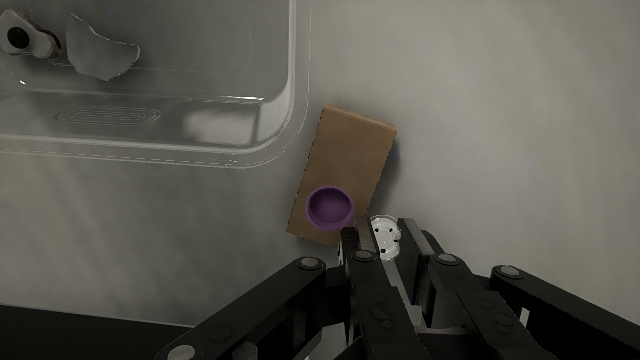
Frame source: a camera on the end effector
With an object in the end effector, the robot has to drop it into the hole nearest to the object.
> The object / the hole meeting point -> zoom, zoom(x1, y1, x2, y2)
zoom(260, 50, 510, 300)
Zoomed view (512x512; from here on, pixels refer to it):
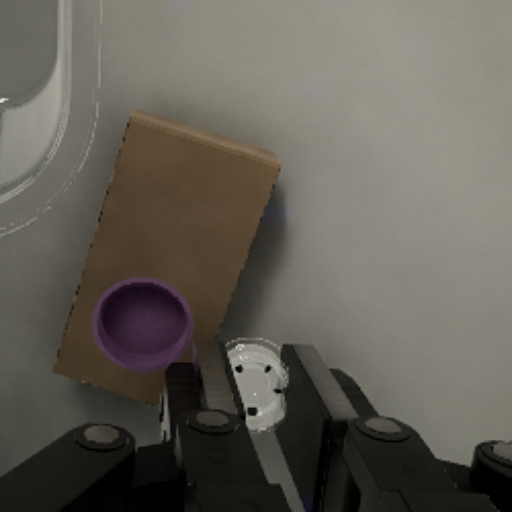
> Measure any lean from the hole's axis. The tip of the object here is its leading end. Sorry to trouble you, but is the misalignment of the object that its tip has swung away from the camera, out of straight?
Yes
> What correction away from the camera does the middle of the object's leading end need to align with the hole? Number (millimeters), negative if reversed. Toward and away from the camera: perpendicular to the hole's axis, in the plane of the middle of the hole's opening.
-12
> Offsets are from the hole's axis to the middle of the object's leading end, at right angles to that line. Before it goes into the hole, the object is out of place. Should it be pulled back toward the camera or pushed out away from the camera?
Pulled back
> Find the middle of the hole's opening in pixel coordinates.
[142, 325]
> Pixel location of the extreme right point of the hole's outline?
[188, 325]
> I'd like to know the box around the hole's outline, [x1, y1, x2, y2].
[97, 282, 188, 367]
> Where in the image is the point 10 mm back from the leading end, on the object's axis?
[253, 391]
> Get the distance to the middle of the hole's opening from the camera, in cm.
16.9 cm
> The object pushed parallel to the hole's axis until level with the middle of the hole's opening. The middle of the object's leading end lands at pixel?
[249, 372]
